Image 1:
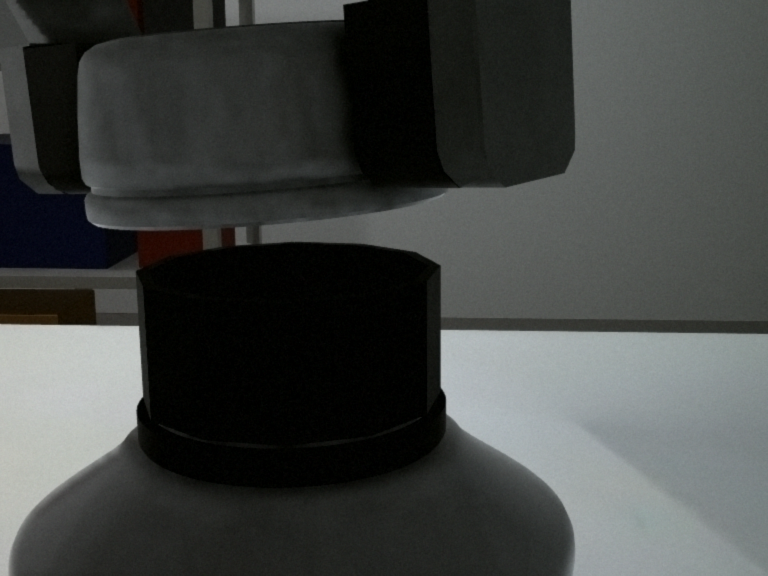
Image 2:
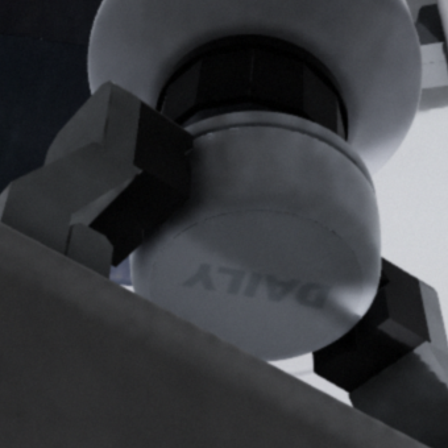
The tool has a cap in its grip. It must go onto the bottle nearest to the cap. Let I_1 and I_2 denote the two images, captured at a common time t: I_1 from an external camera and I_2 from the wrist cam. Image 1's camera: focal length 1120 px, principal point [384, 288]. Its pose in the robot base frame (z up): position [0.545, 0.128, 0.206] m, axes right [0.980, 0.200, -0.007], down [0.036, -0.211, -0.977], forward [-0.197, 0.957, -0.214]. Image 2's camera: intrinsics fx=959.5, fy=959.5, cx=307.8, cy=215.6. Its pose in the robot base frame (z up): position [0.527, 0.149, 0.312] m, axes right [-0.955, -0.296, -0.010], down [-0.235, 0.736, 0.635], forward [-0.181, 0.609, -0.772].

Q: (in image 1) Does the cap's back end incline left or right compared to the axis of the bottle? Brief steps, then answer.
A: Leading end at [270, 205]
10 mm back along its center line: [262, 115]
If it were straight, that would be at [268, 115]
The difference has a component of 5.8 px left
At about 9.07 px/mm, that's 5.8 / 9.07 = 0.6 mm
Its back end leans asin(0.6 / 10) = 3° that way, so its leading end points right
Answer: Left
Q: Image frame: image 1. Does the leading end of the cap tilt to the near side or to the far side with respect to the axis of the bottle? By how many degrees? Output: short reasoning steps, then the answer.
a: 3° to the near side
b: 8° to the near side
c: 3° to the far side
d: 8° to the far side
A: If it were straight, the cap would be seen about 82° from end-on
It's seen about 85° from end-on
Its back end leans 85 - 82 = 3° to the far side, so its leading end points to the near side
Answer: a
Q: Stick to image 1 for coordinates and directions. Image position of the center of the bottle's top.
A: [288, 267]
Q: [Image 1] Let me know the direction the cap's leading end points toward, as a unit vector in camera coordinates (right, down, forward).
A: [0.07, 0.98, 0.17]
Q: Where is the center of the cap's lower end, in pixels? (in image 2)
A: [255, 207]
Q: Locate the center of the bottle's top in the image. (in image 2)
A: [247, 180]
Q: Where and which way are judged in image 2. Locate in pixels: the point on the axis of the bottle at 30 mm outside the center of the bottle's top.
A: [235, 303]
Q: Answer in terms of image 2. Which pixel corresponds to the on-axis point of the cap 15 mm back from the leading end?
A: [256, 271]
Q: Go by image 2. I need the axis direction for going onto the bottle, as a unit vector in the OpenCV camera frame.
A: [0.01, -0.64, 0.77]
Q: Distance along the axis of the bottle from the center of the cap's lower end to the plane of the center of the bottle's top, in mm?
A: 7.1 mm
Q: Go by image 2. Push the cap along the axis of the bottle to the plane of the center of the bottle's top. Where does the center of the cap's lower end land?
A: [257, 181]
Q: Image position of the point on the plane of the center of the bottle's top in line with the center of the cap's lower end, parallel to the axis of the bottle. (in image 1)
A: [272, 267]
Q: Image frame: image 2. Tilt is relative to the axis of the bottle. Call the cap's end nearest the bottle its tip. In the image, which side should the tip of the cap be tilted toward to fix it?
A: Right
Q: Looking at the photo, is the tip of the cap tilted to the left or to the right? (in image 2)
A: To the left.
